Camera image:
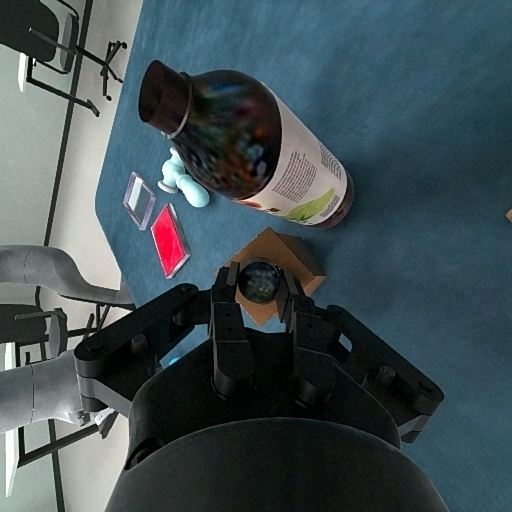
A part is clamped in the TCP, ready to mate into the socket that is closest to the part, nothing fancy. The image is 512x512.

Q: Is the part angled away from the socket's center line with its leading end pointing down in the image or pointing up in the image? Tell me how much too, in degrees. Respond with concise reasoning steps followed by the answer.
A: Leading end at (258, 276)
20 mm back along its center line: (259, 284)
If it were straight, that would be at (257, 276)
The difference has a component of 7.4 px down in the image
At about 1.48 px/mm, that's 7.4 / 1.48 = 5.0 mm
Its rear end leans asin(5.0 / 20) = 14° that way, so its leading end points up in the image
So: 14° up
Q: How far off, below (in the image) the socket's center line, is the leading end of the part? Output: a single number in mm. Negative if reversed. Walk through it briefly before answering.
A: Leading end at (258, 276), socket at (263, 282)
Gap along the axis ≈ 5.5 mm
Pushed straight in, it lands at (258, 275)
Its miss has a component of 6.5 px up in the image
Scale that way ≈ 1.28 px/mm
Offset = 6.5 / 1.28 = 5.1 mm
So: -5.1
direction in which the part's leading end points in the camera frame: [-0.03, -0.19, 0.98]
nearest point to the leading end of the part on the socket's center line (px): (263, 282)
